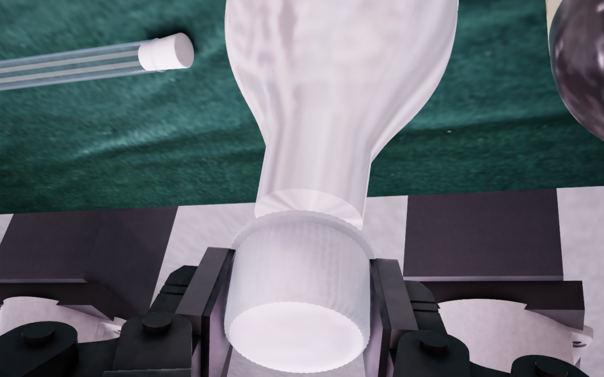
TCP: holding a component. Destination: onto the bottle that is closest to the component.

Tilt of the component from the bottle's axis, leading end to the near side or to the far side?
far side
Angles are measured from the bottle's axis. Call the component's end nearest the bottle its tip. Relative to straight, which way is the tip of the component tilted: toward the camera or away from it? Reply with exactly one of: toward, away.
away
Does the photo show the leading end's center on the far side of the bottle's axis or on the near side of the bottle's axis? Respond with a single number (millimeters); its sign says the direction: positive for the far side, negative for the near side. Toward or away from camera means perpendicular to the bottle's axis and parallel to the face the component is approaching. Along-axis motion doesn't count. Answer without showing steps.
4.6
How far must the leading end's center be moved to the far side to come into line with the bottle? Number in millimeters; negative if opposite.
-4.6
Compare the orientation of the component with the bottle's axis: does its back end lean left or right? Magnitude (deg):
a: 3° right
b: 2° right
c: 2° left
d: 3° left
a
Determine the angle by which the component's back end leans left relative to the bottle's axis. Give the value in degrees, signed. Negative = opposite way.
-3
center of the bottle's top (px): x=308, y=219
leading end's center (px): x=302, y=258
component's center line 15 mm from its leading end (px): x=298, y=312
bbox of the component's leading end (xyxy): [229, 209, 375, 299]
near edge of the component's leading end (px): x=309, y=210
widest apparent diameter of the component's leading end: 146 px
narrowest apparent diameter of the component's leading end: 89 px
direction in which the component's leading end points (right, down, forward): [0.07, -0.72, 0.69]
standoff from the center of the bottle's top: 8.0 mm
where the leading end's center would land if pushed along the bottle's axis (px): x=307, y=229
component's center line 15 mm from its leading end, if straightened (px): x=293, y=317
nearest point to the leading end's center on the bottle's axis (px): x=303, y=249
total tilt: 12°
